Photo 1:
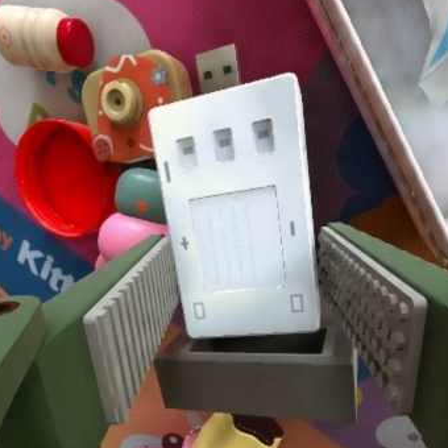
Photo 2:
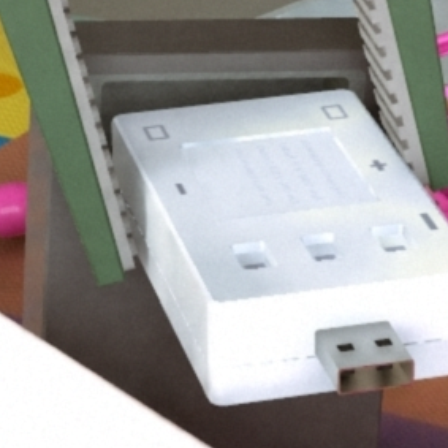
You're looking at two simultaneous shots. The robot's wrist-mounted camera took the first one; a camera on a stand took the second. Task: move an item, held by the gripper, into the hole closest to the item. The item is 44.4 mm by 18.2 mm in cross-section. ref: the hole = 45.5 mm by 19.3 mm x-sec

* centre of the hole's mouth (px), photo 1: [257, 339]
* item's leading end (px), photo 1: [255, 327]
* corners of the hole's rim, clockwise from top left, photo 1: [207, 328], [327, 327], [322, 354], [187, 351]
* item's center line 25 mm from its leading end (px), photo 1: [245, 256]
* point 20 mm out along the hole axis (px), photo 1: [249, 285]
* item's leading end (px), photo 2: [231, 146]
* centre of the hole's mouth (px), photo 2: [223, 130]
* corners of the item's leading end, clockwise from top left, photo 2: [109, 113], [350, 85], [349, 177], [112, 206]
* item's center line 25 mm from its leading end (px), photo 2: [268, 206]
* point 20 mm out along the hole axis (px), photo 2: [250, 167]
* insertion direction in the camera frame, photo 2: [-0.21, -0.32, 0.92]
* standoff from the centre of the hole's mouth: 4 mm
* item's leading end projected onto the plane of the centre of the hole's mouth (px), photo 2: [226, 138]
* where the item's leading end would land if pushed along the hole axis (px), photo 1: [256, 337]
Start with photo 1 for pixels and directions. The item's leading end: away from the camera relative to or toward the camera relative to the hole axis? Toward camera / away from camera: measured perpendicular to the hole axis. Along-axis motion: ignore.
away
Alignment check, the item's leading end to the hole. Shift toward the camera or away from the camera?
toward
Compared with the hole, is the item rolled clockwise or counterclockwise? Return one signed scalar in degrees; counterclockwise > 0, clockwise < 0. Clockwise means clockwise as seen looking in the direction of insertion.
5
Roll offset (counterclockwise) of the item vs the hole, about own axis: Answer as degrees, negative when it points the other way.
5
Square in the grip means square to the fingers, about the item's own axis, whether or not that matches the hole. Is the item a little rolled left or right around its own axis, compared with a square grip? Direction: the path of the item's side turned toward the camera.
left
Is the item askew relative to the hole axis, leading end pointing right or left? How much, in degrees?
left, 1°
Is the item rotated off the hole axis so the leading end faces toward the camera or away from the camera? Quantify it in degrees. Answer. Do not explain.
toward, 5°
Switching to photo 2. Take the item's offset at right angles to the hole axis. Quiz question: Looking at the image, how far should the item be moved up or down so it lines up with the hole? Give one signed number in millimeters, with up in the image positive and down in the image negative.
+2 mm
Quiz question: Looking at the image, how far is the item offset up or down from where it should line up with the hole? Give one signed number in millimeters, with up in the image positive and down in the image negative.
-2 mm
